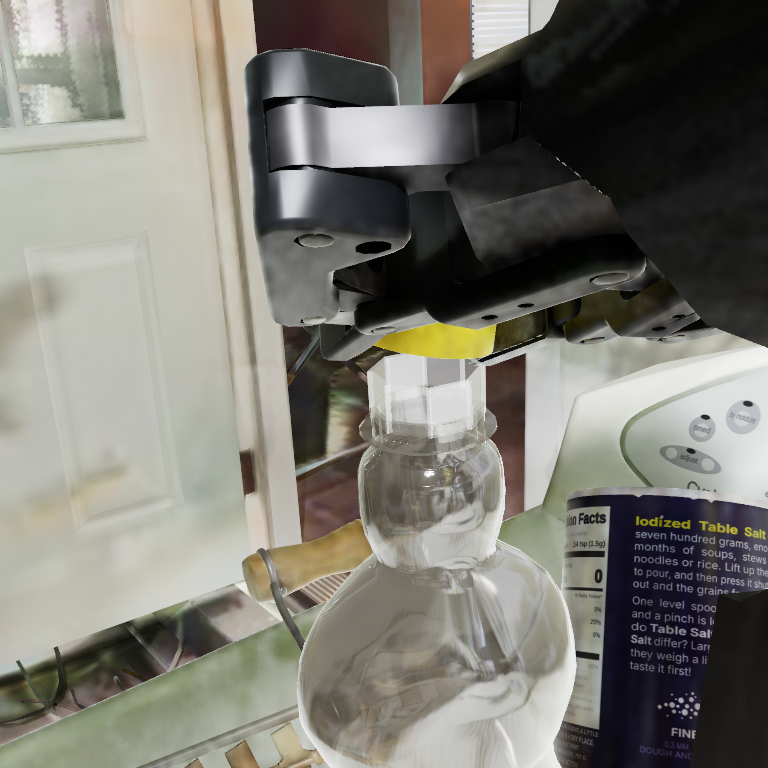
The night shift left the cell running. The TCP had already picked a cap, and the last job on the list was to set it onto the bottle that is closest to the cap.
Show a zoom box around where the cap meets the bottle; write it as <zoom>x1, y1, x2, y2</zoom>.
<zoom>350, 230, 580, 460</zoom>
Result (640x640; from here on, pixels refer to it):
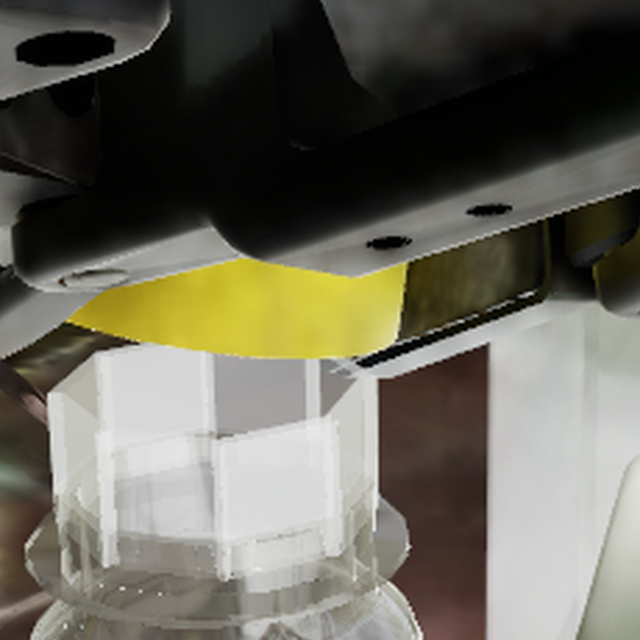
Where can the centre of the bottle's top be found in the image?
(211, 383)
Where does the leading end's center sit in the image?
(206, 311)
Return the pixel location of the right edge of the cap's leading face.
(396, 335)
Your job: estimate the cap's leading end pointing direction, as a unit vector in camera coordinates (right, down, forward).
[-0.12, 0.96, 0.25]
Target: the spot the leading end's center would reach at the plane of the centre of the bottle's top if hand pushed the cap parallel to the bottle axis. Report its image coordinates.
(208, 361)
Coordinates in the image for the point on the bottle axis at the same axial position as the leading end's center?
(209, 332)
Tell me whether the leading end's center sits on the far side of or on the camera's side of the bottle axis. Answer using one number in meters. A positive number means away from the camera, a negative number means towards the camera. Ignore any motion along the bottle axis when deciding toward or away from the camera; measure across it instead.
0.006
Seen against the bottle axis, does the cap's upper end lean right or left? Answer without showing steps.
Right
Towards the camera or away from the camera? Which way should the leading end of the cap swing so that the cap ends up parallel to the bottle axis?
Away
